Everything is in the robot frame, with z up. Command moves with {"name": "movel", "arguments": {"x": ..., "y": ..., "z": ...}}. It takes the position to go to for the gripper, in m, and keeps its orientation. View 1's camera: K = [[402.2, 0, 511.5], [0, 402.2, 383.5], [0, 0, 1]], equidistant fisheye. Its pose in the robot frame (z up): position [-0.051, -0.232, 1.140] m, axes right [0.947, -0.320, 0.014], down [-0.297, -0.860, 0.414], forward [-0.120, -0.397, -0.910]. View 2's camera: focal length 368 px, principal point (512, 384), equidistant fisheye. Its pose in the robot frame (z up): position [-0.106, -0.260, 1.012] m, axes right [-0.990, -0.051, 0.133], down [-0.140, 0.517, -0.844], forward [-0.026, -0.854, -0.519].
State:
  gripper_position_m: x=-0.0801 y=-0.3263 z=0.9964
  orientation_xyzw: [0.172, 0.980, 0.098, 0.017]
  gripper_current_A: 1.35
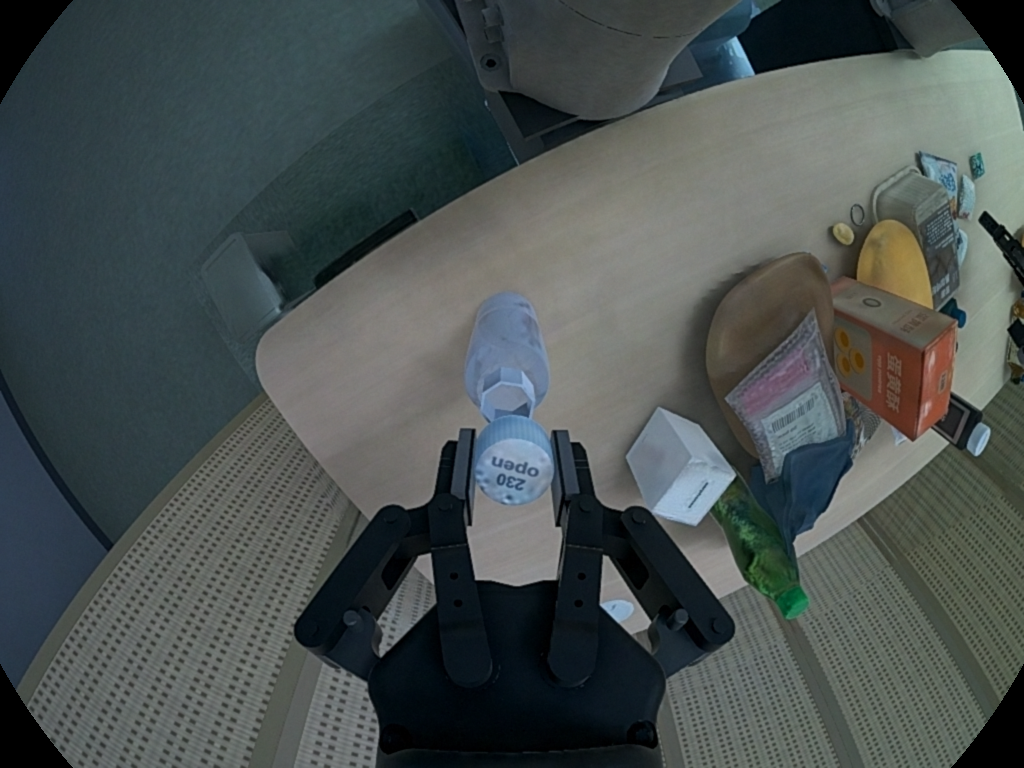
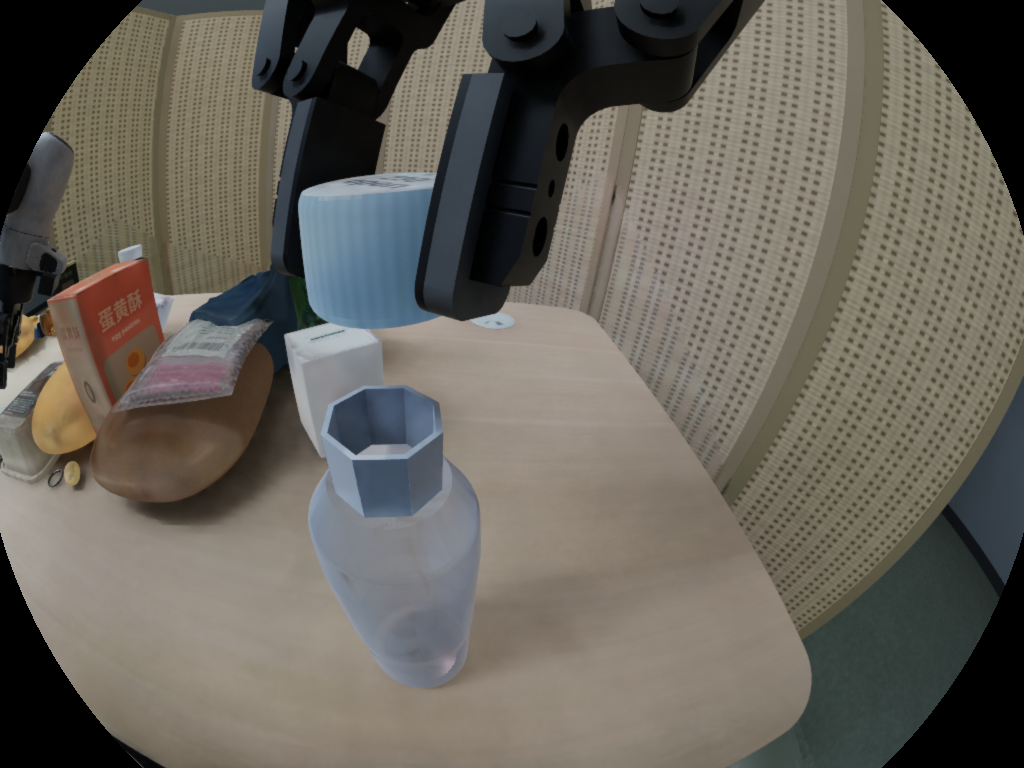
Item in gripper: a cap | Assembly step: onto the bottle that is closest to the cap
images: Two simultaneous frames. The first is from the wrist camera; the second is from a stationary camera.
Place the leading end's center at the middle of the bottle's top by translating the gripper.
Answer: {"name": "movel", "arguments": {"x": -0.0800, "y": -0.3183, "z": 0.9696}}
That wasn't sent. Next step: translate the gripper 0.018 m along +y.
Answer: {"name": "movel", "arguments": {"x": -0.0801, "y": -0.3083, "z": 0.9964}}
